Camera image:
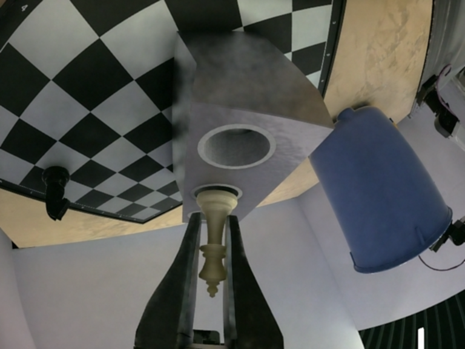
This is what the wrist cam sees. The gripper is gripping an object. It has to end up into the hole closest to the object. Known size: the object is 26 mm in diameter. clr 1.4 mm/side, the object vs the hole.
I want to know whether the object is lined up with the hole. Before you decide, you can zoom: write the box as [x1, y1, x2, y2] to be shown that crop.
[120, 120, 290, 290]
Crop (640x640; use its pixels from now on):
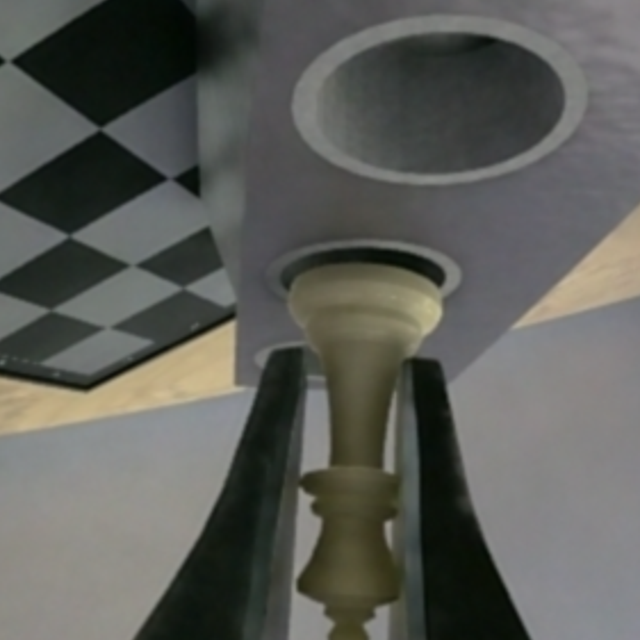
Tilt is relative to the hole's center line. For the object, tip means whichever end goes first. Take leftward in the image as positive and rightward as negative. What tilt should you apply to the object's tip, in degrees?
4°
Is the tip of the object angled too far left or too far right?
Too far right
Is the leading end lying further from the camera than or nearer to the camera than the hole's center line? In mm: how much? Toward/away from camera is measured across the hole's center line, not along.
0 mm
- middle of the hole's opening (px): [363, 280]
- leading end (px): [365, 294]
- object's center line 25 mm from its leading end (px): [357, 437]
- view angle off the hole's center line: 68 degrees
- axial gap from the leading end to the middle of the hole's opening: 3 mm
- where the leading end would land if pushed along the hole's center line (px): [365, 280]
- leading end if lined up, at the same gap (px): [363, 295]
